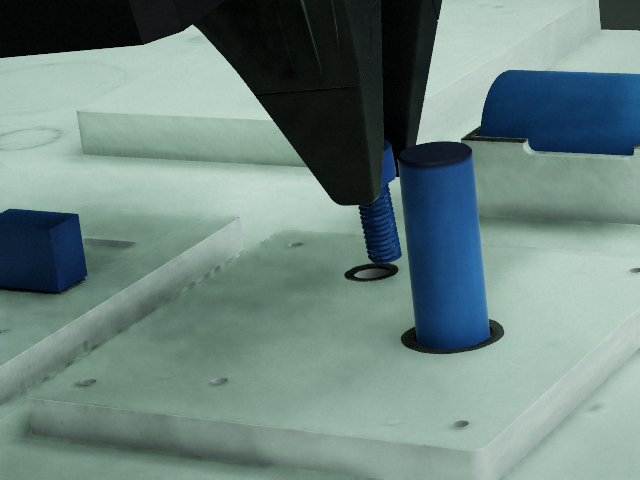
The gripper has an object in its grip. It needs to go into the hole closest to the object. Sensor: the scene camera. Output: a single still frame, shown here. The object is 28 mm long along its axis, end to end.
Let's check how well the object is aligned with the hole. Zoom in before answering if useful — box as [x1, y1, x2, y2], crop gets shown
[310, 190, 450, 330]
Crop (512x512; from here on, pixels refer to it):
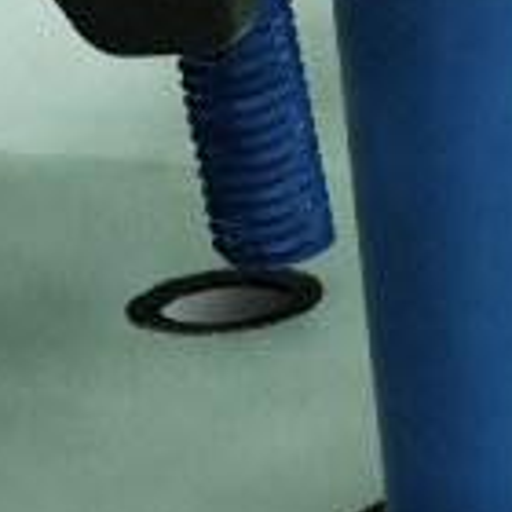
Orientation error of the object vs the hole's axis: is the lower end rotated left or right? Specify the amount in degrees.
Right, 4.3°
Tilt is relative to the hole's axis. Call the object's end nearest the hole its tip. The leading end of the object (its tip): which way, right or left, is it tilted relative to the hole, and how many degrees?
Right, 4.3°
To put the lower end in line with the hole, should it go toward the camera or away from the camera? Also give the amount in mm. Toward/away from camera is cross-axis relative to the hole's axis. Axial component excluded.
Away, 3.2 mm
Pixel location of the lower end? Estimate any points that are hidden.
(275, 243)
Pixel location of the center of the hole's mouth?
(225, 299)
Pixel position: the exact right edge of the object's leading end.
(336, 232)
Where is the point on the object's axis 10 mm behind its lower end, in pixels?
(247, 102)
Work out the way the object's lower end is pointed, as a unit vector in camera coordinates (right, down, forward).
[0.18, 0.89, 0.41]
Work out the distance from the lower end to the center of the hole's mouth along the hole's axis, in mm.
4.5 mm
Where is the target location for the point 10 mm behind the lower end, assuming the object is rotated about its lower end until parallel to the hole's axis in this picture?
(258, 94)
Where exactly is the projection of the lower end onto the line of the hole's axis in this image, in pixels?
(217, 233)
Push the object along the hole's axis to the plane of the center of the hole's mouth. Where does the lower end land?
(282, 309)
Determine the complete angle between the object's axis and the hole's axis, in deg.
7.5°
